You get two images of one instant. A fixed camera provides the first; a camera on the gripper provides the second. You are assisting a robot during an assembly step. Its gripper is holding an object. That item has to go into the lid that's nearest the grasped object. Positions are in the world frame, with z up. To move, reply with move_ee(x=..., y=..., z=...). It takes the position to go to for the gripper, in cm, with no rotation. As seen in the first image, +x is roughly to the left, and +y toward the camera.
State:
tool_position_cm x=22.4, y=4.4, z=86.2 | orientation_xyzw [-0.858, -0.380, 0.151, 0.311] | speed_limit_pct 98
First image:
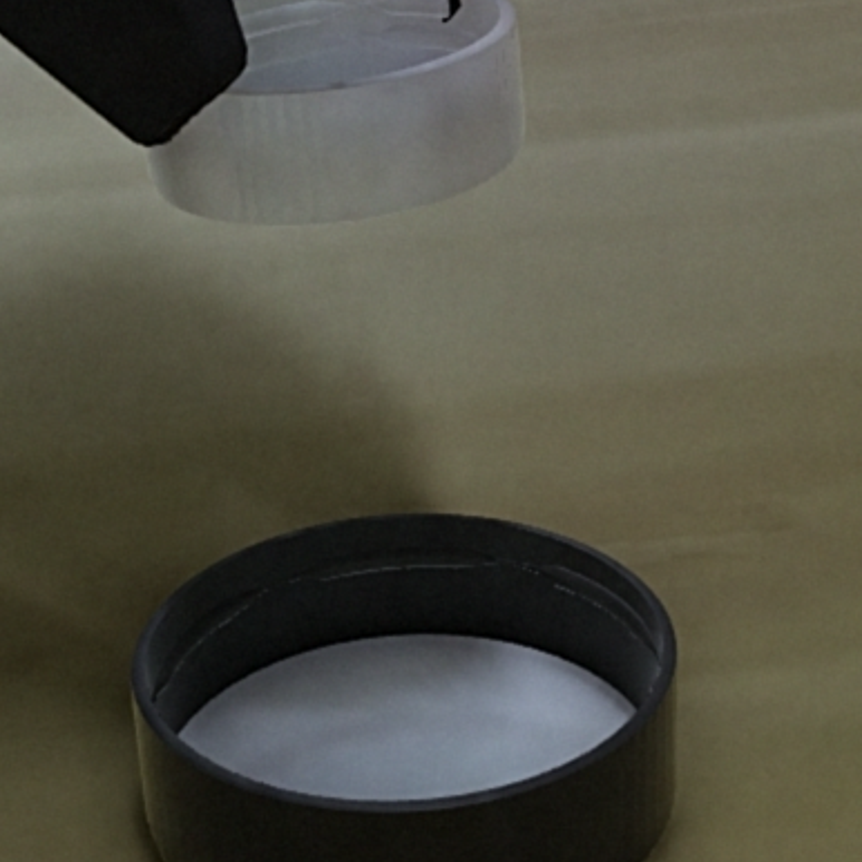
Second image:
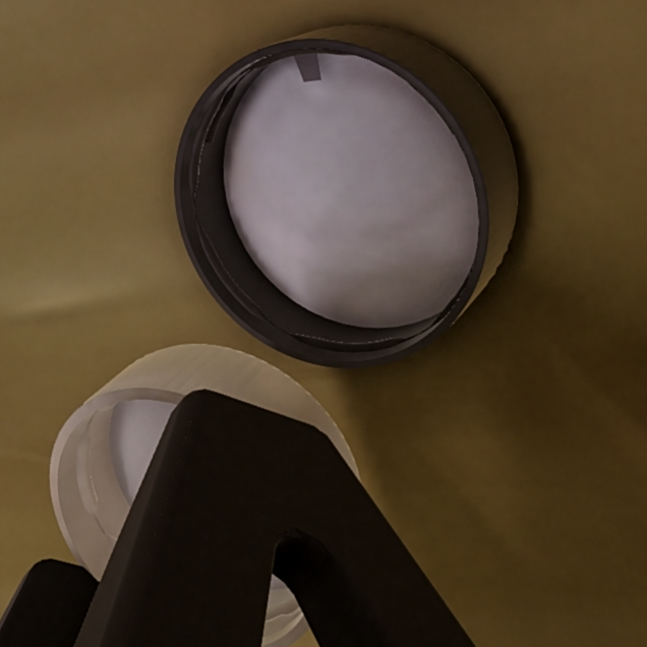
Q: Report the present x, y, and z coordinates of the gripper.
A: x=22.4, y=4.4, z=86.2
